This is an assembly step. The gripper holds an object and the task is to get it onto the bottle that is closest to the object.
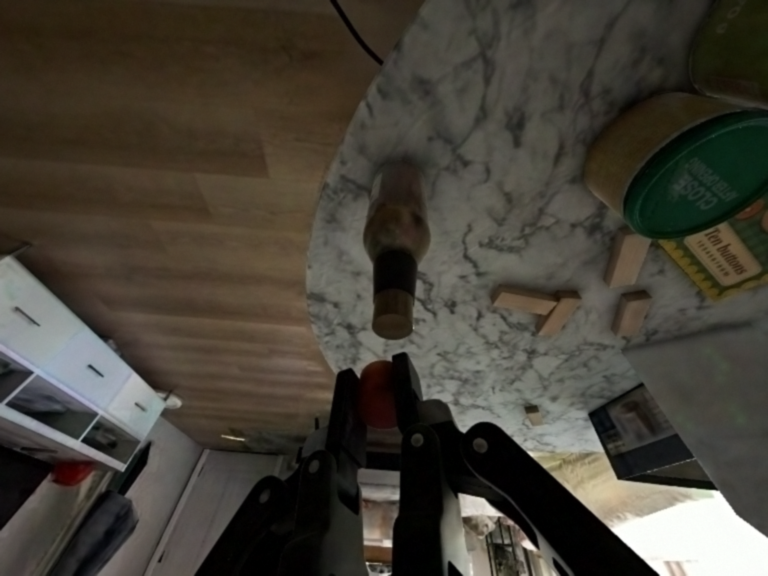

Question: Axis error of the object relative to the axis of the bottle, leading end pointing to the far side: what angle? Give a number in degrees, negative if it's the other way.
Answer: 22

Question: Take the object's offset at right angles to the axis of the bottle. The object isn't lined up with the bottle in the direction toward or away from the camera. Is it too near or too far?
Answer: Too far

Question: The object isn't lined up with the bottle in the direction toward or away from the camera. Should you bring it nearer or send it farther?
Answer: Nearer
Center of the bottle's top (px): x=392, y=327
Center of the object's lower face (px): x=383, y=380
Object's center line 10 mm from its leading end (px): x=382, y=394
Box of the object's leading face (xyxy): [359, 360, 408, 399]
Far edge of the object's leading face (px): x=382, y=399
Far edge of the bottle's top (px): x=391, y=340
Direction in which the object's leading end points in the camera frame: [0.06, -0.36, 0.93]
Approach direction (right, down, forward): [0.06, -0.69, 0.72]
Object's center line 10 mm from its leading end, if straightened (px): x=382, y=399
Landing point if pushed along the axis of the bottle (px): x=385, y=350
